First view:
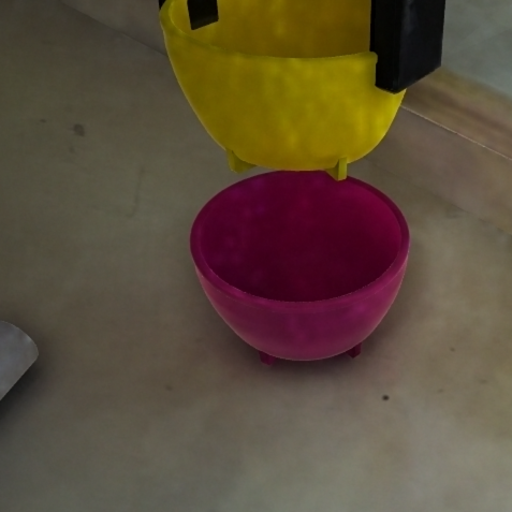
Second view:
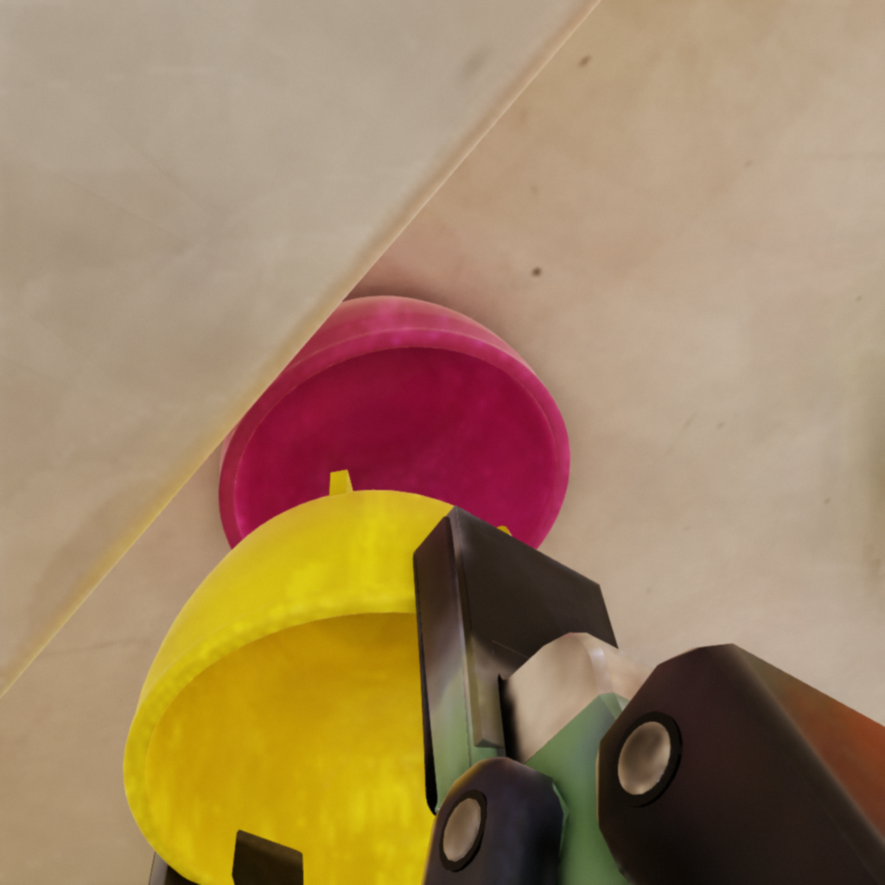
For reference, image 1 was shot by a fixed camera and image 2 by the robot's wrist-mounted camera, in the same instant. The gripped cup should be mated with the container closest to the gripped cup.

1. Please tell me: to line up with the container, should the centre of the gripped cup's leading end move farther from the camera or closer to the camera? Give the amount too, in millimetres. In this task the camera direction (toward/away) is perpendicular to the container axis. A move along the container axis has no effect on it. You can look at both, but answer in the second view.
Farther, 1.9 mm

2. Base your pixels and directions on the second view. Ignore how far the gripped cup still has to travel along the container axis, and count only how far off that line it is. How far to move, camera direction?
1.9 mm away from the camera.

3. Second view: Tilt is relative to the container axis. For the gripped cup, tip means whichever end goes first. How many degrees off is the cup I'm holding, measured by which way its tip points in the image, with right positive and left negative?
7°

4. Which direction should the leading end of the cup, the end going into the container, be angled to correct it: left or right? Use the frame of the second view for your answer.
left

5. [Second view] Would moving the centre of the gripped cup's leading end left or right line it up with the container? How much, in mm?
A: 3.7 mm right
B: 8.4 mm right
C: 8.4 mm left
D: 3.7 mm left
B

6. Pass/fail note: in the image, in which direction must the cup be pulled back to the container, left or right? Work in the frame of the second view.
Right

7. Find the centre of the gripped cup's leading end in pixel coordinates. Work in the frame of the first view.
[300, 143]

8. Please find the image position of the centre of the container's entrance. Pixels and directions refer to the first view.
[302, 231]

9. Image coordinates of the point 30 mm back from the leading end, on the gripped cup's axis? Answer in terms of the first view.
[293, 31]

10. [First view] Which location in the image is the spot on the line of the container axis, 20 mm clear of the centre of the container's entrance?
[299, 173]

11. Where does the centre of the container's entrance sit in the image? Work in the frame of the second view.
[401, 493]

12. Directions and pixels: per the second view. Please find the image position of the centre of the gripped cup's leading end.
[371, 590]

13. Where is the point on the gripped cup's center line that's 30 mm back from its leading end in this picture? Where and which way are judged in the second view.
[377, 755]

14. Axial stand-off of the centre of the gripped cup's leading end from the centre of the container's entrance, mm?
23.2 mm

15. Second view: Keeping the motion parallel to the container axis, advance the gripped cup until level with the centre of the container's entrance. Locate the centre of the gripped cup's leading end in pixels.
[349, 498]

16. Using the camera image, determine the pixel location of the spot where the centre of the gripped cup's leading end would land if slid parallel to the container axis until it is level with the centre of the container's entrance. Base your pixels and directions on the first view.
[304, 211]
